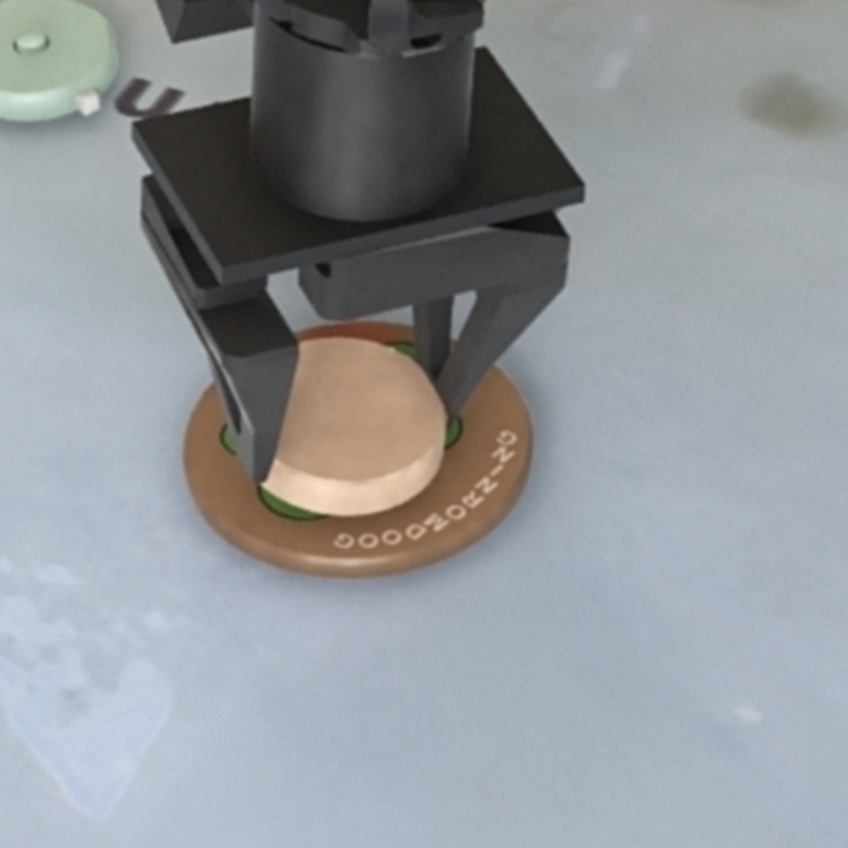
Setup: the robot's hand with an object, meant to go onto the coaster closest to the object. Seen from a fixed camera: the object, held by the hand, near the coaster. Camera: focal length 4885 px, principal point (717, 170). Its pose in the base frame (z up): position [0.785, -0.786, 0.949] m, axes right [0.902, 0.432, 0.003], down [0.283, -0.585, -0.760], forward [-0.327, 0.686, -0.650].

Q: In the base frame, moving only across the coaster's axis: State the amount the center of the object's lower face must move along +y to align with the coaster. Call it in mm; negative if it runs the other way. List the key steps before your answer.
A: Move right ≈ 5.0 mm, along [0.85, 0.52, 0.00]
Move farther from the camera ≈ 8.5 mm, along [-0.52, 0.85, 0.00]
y: 5.0 × 0.52 + 8.5 × 0.85 = 9.8 mm
=> 9.8
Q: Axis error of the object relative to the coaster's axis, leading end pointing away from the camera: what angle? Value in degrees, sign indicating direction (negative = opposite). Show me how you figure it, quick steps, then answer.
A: Leading end at (340, 443)
10 mm back along its center line: (342, 418)
If it were straight, that would be at (338, 417)
The difference has a component of 1.2 px closer to the camera
At about 2.5 px/mm, that's 1.2 / 2.5 = 0.5 mm
Its upper end leans asin(0.5 / 10) = 3° that way, so its leading end points farther from the camera
=> 3
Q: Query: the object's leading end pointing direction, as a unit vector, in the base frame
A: [-0.12, -0.02, -0.99]
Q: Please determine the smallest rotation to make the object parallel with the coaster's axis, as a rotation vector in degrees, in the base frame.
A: [1, -7, 0]
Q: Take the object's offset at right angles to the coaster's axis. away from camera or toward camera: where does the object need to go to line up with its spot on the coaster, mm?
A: away from camera, 8.5 mm
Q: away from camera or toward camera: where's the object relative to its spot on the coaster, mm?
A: toward camera, 8.5 mm
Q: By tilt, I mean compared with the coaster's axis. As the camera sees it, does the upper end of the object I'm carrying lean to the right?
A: Yes
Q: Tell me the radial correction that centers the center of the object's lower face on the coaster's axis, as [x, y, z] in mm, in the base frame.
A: [-0.2, 9.9, 0.0]
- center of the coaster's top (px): (358, 436)
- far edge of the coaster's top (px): (350, 319)
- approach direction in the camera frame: [0.00, 0.76, 0.65]
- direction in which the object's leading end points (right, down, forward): [-0.12, 0.73, 0.67]
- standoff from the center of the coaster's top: 5.8 mm
